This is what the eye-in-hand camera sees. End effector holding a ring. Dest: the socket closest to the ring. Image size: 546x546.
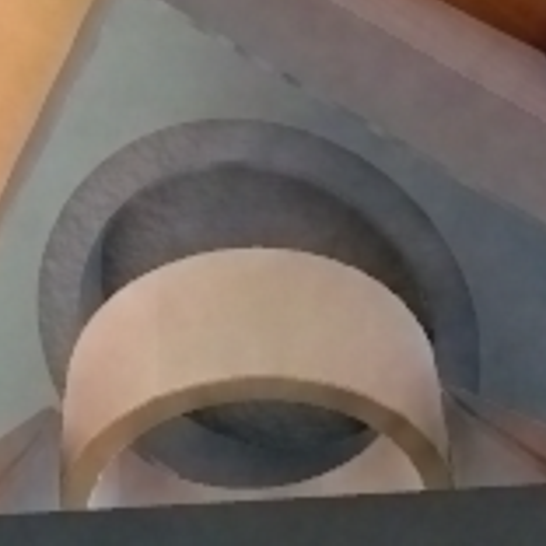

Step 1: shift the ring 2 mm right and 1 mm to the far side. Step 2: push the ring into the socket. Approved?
Not yet. That move goes the wrong way. Swing the ring's tail end 16 degrees left and 13 degrees to the near side, pivoting on its leading end. Move the ring 2 mm left and 1 mm to the far side. Then push it straight in.

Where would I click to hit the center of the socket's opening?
[251, 333]

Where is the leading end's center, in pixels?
[251, 384]

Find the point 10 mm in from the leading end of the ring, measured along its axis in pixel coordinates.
[255, 472]

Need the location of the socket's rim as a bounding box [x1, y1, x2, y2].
[79, 161, 433, 502]

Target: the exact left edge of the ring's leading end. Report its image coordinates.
[69, 361]

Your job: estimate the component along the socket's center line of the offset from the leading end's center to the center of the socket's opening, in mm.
10

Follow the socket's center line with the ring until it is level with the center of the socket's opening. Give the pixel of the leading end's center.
[265, 330]

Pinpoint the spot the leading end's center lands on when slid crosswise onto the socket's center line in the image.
[235, 387]

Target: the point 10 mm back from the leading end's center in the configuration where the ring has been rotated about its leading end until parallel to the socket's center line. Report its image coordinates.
[233, 448]
